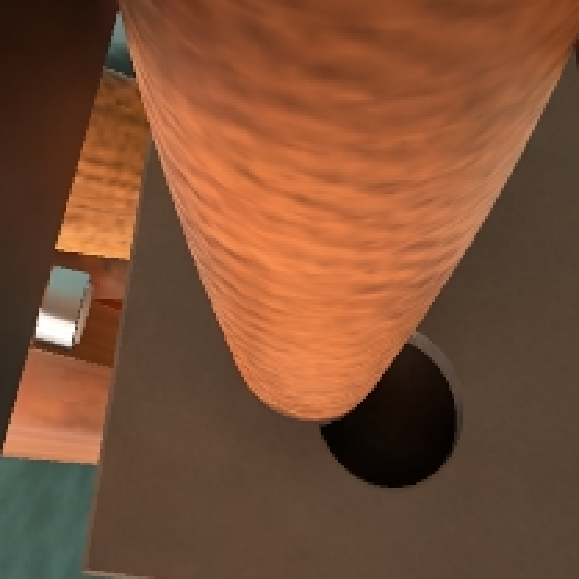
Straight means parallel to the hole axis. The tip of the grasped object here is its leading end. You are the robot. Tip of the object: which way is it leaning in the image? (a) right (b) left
b
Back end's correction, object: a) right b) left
b
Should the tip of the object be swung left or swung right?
It should be swung right.
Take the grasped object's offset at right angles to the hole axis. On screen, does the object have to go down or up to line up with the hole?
Down
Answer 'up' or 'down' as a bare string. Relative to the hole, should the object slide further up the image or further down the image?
down
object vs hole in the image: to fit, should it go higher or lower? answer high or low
low
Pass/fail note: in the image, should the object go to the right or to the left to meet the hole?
To the right
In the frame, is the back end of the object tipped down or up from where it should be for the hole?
up
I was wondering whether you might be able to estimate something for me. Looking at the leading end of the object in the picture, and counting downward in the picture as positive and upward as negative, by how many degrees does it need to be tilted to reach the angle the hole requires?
-4°
